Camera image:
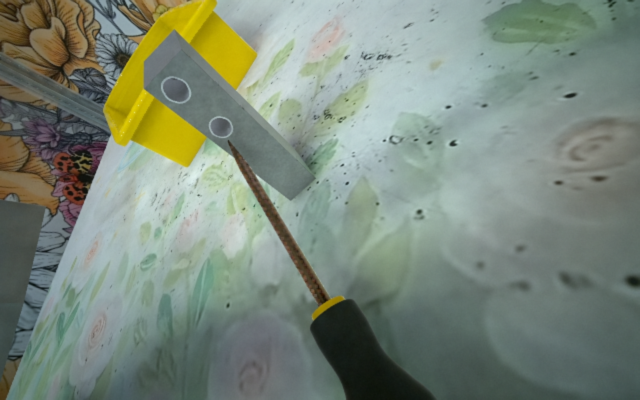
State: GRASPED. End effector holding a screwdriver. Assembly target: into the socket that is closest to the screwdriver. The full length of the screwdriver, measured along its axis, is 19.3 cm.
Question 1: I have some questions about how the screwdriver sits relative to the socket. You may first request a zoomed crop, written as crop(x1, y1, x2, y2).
crop(180, 120, 280, 220)
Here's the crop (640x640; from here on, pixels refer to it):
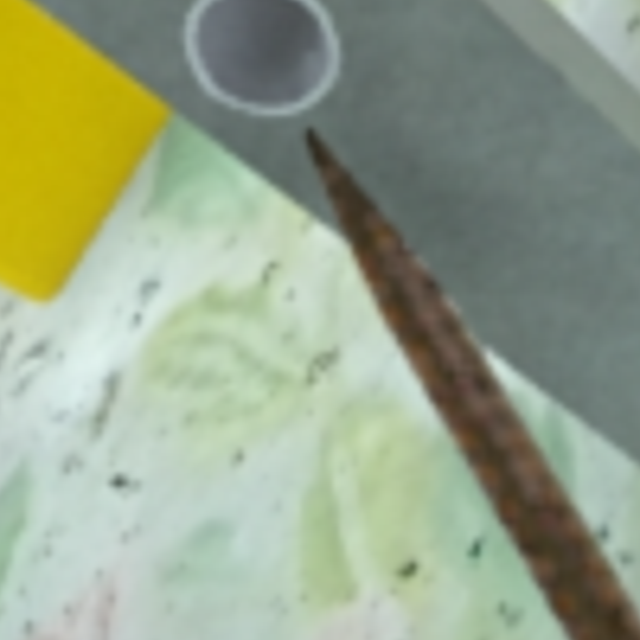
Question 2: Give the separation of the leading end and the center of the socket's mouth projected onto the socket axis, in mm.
4 mm
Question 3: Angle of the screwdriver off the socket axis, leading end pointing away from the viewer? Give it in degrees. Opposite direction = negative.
-11
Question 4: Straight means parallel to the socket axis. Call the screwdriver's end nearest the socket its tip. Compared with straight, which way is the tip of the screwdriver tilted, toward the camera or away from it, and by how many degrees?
Toward the camera, 11°
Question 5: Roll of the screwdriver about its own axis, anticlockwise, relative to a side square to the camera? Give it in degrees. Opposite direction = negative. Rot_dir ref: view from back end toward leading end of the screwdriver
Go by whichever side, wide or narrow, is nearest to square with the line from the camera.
4
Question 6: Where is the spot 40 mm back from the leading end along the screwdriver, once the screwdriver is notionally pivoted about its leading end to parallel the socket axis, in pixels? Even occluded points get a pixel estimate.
[442, 427]
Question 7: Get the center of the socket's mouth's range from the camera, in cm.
16.1 cm
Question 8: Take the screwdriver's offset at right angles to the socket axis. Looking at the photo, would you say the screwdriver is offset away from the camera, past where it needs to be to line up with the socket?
Yes
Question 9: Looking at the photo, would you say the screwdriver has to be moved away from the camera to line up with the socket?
No
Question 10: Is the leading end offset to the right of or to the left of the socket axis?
Right
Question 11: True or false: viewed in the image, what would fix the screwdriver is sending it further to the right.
False
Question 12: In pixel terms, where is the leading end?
[321, 150]
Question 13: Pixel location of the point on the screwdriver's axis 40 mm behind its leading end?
[519, 481]
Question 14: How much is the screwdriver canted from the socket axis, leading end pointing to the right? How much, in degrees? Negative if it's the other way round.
-5
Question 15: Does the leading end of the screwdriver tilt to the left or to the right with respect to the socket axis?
Left
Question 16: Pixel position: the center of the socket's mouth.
[263, 47]
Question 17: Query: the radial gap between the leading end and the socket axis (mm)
8 mm
